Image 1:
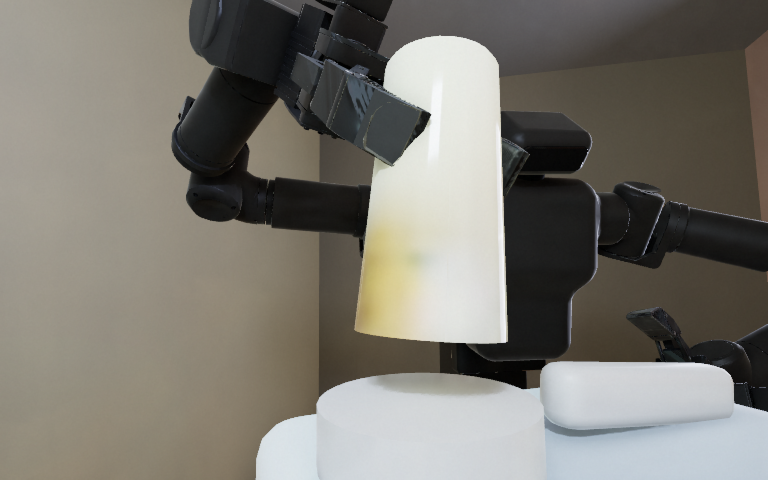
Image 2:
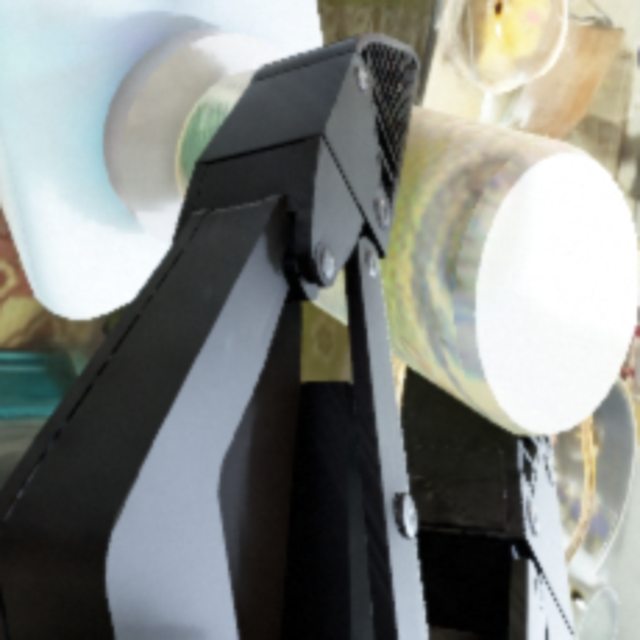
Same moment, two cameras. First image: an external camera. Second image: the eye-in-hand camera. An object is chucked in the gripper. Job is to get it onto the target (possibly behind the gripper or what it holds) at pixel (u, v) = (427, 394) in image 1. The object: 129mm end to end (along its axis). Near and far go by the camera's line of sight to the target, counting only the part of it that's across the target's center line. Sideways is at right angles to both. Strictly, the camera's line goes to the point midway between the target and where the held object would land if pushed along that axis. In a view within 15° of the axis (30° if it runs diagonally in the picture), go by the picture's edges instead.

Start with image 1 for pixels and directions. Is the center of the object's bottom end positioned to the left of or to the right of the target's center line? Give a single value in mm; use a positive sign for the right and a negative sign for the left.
1.7
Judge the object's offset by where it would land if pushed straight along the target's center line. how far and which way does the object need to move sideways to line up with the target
1.7 mm left
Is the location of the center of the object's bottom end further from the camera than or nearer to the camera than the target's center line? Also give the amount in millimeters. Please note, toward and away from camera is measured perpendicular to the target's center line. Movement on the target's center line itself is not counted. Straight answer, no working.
1.9 mm further
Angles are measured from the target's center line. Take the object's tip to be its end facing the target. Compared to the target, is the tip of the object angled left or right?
Left.
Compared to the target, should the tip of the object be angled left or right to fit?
Right.
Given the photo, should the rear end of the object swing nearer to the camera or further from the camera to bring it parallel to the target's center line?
nearer
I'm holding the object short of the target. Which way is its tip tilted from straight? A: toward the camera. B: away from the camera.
A
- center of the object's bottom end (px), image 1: (429, 334)
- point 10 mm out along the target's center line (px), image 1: (426, 370)
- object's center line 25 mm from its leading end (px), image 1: (432, 278)
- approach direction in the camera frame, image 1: [0.01, 1.00, -0.09]
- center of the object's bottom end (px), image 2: (255, 154)
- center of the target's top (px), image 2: (228, 143)
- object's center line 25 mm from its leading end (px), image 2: (288, 169)
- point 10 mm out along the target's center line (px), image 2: (239, 149)
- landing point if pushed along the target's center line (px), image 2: (225, 138)
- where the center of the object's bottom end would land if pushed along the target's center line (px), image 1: (430, 393)
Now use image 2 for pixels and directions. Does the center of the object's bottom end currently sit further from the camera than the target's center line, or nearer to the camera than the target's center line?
nearer
